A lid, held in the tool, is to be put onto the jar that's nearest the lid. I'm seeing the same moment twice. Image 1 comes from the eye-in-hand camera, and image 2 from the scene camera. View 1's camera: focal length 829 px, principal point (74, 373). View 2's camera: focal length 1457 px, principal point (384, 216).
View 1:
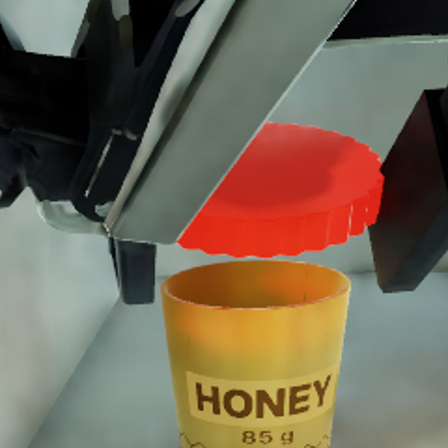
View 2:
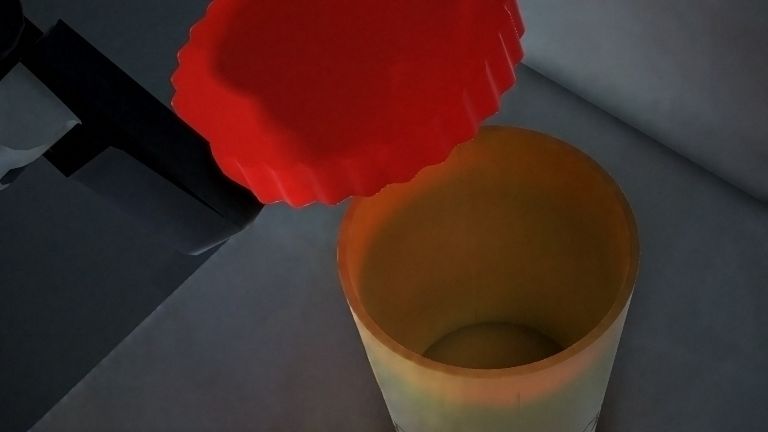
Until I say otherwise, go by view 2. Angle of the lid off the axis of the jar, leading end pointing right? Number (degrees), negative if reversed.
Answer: 13
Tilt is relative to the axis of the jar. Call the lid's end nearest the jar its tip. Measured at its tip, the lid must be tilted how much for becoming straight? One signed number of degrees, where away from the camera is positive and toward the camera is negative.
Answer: +9°
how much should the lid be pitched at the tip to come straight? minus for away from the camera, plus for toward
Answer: -9°
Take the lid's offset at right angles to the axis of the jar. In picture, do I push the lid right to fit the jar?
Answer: Yes
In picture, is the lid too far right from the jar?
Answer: No
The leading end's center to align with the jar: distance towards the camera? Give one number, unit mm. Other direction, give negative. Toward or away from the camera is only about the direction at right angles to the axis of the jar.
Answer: 16
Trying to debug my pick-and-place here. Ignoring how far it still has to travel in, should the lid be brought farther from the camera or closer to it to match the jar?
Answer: Closer
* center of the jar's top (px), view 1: (253, 282)
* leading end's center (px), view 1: (253, 200)
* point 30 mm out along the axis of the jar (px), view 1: (253, 155)
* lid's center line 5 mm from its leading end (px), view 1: (254, 177)
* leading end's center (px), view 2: (354, 74)
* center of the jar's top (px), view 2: (487, 243)
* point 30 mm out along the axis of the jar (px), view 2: (480, 119)
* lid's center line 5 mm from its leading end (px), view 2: (342, 48)
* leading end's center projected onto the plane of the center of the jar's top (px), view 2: (369, 171)
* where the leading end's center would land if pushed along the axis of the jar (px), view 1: (253, 309)
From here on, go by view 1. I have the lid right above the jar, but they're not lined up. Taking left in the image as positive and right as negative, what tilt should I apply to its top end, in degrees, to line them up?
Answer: 2°
